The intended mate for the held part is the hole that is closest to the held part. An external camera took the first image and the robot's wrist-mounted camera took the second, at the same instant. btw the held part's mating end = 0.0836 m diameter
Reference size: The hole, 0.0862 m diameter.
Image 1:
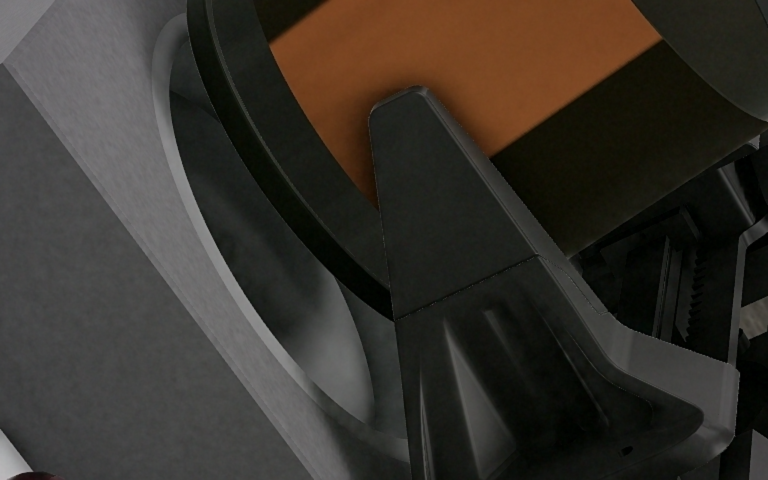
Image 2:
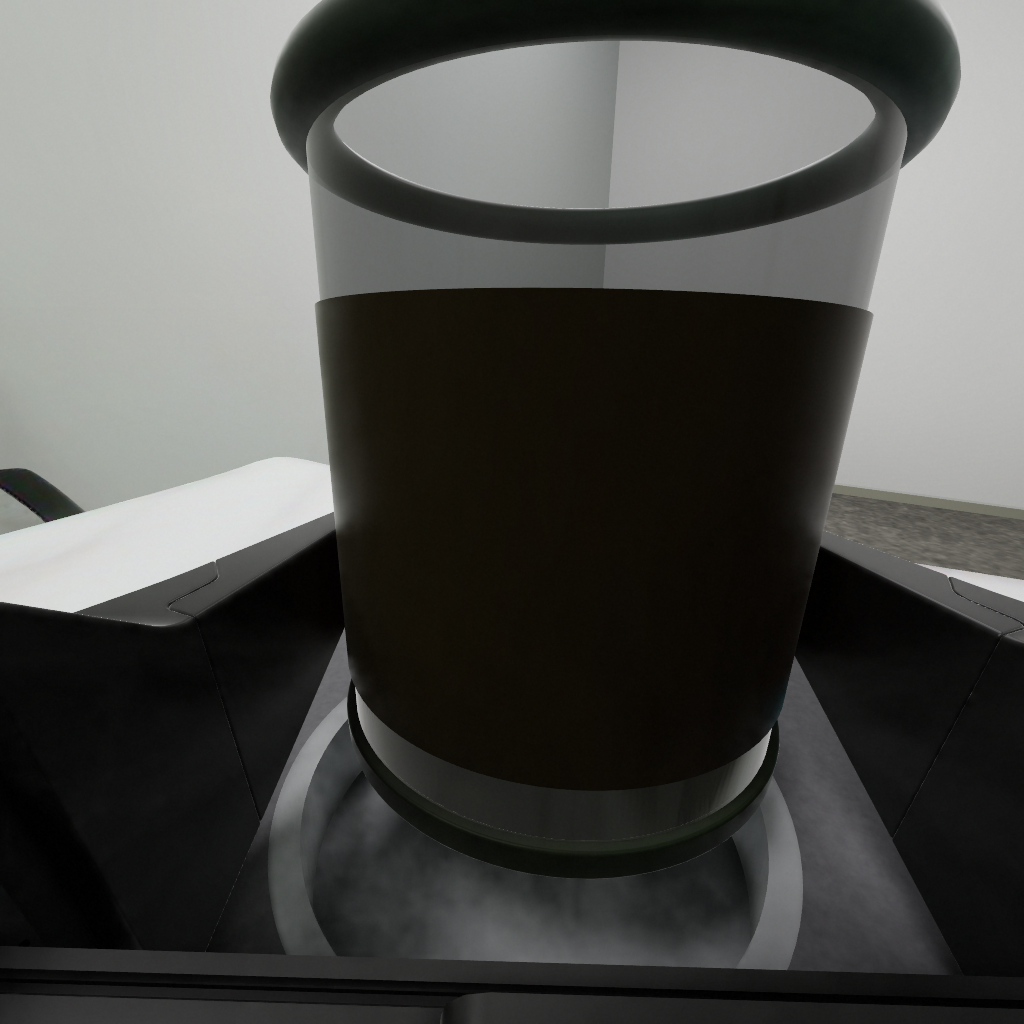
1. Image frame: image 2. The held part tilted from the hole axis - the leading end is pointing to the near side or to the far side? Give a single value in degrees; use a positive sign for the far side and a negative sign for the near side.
-4
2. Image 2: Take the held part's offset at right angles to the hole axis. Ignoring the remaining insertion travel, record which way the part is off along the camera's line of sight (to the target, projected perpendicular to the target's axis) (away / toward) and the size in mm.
Away, 11 mm
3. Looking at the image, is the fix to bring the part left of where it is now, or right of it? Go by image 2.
The fix is to bring it left.
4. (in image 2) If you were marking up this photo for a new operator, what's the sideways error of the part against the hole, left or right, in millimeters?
Right, 4 mm
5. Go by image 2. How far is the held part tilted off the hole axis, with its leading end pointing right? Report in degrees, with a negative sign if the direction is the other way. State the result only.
0
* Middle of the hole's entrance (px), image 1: (314, 234)
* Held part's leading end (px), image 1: (334, 150)
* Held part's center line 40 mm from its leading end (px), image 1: (501, 29)
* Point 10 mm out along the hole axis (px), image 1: (357, 208)
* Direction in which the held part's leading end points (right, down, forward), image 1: [-0.77, 0.54, 0.36]
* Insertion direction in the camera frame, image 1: [-0.80, 0.48, 0.35]
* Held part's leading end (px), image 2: (555, 690)
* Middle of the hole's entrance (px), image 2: (531, 771)
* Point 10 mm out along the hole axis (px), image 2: (532, 732)
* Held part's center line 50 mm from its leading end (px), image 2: (569, 456)
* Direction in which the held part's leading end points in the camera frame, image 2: [-0.03, 0.96, 0.29]
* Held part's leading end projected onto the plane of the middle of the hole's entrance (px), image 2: (553, 732)
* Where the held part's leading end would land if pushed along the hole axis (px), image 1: (286, 179)
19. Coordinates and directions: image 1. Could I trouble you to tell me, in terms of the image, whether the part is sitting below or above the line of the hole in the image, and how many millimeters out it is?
Above, 11 mm
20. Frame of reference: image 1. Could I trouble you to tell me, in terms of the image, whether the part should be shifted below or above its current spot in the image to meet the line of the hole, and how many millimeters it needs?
Below, 11 mm
